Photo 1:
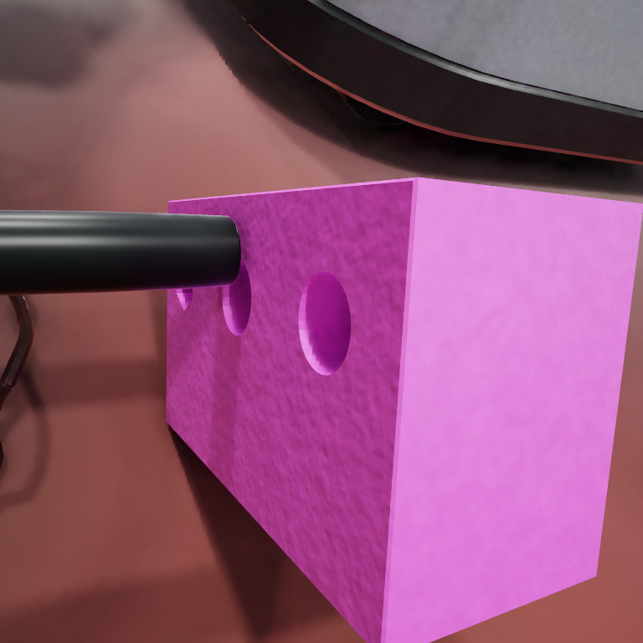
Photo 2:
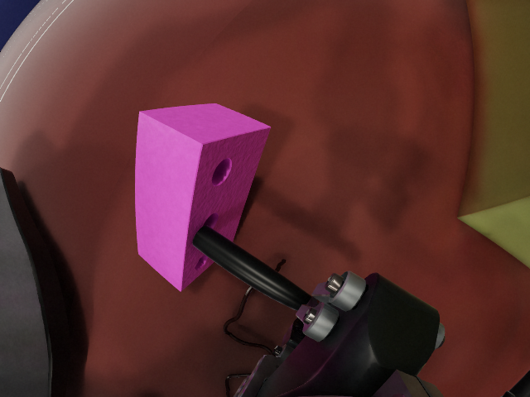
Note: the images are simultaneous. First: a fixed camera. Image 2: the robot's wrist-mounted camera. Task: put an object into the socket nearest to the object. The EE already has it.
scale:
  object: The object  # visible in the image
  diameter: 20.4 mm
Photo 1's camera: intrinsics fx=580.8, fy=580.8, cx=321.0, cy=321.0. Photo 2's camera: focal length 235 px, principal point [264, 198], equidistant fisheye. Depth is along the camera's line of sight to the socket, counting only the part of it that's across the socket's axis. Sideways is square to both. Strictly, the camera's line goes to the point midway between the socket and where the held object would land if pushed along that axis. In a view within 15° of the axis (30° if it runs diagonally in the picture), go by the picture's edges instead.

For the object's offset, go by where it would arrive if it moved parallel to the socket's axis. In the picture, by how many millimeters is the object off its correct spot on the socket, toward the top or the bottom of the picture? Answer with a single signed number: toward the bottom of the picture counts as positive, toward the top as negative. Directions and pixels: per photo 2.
+11.6 mm

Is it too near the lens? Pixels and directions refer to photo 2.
Yes

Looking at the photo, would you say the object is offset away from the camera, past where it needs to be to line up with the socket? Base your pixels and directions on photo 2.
No

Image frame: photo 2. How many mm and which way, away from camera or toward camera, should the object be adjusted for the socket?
5.8 mm away from the camera.

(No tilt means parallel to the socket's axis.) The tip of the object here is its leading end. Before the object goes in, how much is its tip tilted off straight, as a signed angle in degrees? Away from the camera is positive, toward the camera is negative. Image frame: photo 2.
-3.2°
